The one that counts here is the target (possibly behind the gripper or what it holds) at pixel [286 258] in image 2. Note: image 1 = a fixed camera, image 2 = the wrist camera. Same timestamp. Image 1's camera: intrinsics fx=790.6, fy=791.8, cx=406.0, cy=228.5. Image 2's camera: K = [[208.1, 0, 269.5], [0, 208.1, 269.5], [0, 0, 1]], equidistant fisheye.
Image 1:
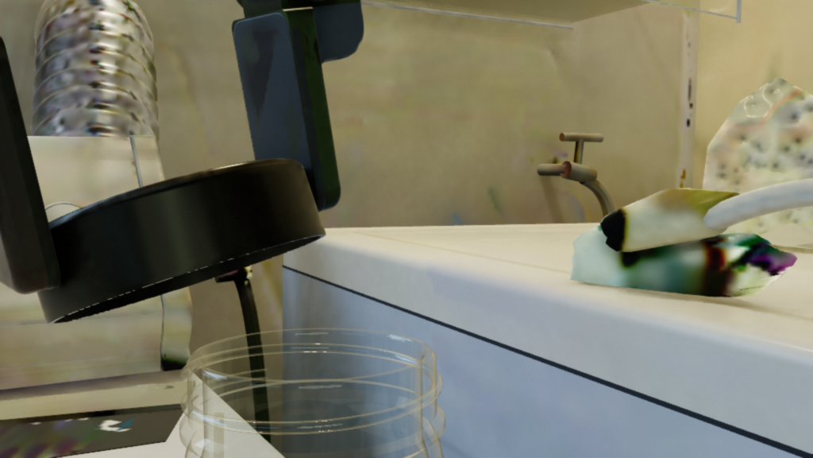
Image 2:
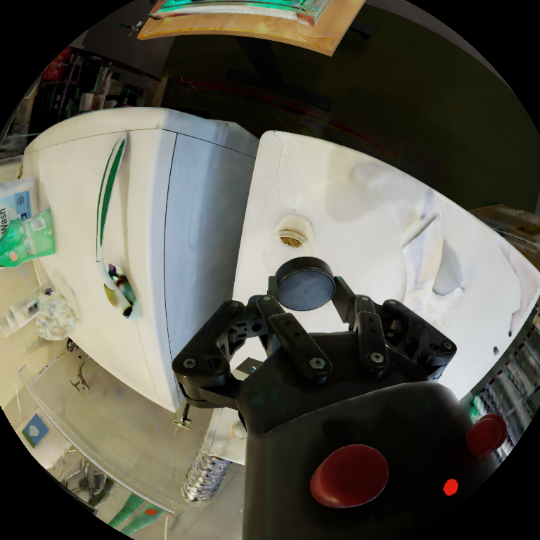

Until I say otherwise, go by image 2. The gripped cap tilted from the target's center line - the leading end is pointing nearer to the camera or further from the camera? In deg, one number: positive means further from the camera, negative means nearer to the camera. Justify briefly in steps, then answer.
Leading end at [303, 280]
10 mm back along its center line: [305, 288]
If it were straight, that would be at [303, 285]
The difference has a component of 2.7 px further from the camera
At about 1.1 px/mm, that's 2.7 / 1.1 = 2.5 mm
Its rear end leans asin(2.5 / 10) = 14° that way, so its leading end points nearer to the camera
=> -14

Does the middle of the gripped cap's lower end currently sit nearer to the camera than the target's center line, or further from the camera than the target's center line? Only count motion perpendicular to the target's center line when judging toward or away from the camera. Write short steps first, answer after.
Image 2: leading end at [303, 280], target at [286, 258]
Image 1: leading end at [193, 279], target at [314, 349]
Let g be the gap along the axis, d the offset away from image 2's camera, and s the offset to the right in image 2
s ≈ 19.3 mm
In image 2 it looks 11.4 mm out along the axis: 0.37 g + 0.92 d - 0.13 s = 11.4
In image 1 it looks 12.7 mm out along the axis: 0.98 g + 0.2 d - 0.09 s = 12.7
Solving: g = 12.7 mm, d = 10.0 mm
=> further

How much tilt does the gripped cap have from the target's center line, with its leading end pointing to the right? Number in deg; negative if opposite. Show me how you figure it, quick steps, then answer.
Leading end at [303, 280]
10 mm back along its center line: [305, 288]
If it were straight, that would be at [303, 285]
The difference has a component of 3.0 px to the right
At about 1.24 px/mm, that's 3.0 / 1.24 = 2.4 mm
Its rear end leans asin(2.4 / 10) = 14° that way, so its leading end points to the left
=> -14
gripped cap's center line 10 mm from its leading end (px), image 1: [176, 226]
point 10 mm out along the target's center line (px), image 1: [314, 295]
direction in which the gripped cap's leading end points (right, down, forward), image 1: [0.32, 0.95, -0.03]
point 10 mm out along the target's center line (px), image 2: [284, 262]
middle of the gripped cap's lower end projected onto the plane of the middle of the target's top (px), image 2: [304, 273]
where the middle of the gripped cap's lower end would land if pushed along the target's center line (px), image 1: [194, 348]
